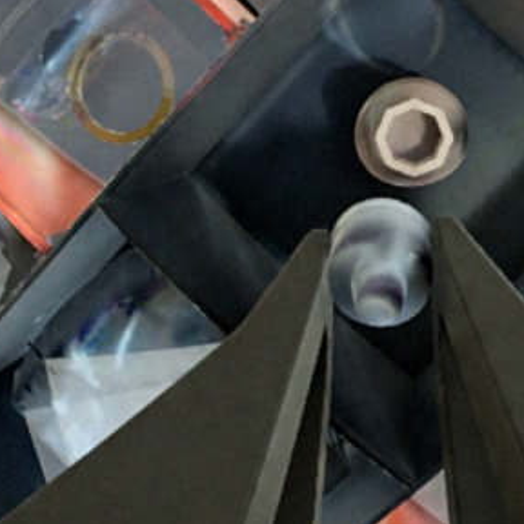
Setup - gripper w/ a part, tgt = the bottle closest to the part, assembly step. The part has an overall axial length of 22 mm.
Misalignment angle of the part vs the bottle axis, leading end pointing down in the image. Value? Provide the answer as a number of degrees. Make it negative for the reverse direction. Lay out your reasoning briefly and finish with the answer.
Leading end at [383, 247]
20 mm back along its center line: [380, 302]
If it were straight, that would be at [378, 279]
The difference has a component of 23.8 px down in the image
At about 7.18 px/mm, that's 23.8 / 7.18 = 3.3 mm
Its tail end leans asin(3.3 / 20) = 9° that way, so its leading end points up in the image
=> -9

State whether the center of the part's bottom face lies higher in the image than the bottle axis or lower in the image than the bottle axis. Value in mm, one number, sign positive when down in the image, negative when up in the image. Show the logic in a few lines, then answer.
Leading end at [383, 247], bottle at [414, 137]
Gap along the axis ≈ 6.2 mm
Pushed straight on, it lands at [384, 240]
Its miss has a component of 102.6 px down in the image
Scale that way ≈ 5.95 px/mm
Offset = 102.6 / 5.95 = 17.2 mm
=> 17.2

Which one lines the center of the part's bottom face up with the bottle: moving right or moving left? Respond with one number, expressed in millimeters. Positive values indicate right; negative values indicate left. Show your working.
Leading end at [383, 247], bottle at [414, 137]
Gap along the axis ≈ 6.2 mm
Pushed straight on, it lands at [384, 240]
Its miss has a component of 29.3 px left
Scale that way ≈ 6.04 px/mm
Offset = 29.3 / 6.04 = 4.9 mm
=> 4.9

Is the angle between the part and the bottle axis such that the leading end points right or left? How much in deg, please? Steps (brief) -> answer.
Leading end at [383, 247]
20 mm back along its center line: [380, 302]
If it were straight, that would be at [378, 279]
The difference has a component of 1.3 px right
At about 7.59 px/mm, that's 1.3 / 7.59 = 0.2 mm
Its tail end leans asin(0.2 / 20) = 1° that way, so its leading end points left
=> Left, 1 degree
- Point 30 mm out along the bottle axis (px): [417, 151]
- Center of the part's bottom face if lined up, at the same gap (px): [414, 140]
